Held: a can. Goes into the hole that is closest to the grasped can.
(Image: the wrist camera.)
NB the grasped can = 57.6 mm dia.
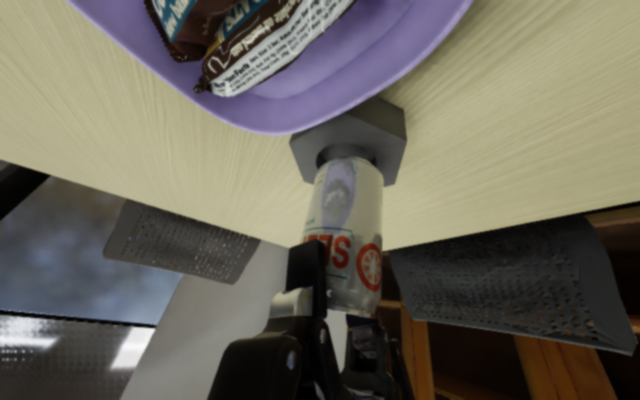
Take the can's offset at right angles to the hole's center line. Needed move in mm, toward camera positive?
-8 mm

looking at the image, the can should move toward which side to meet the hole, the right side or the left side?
the left side
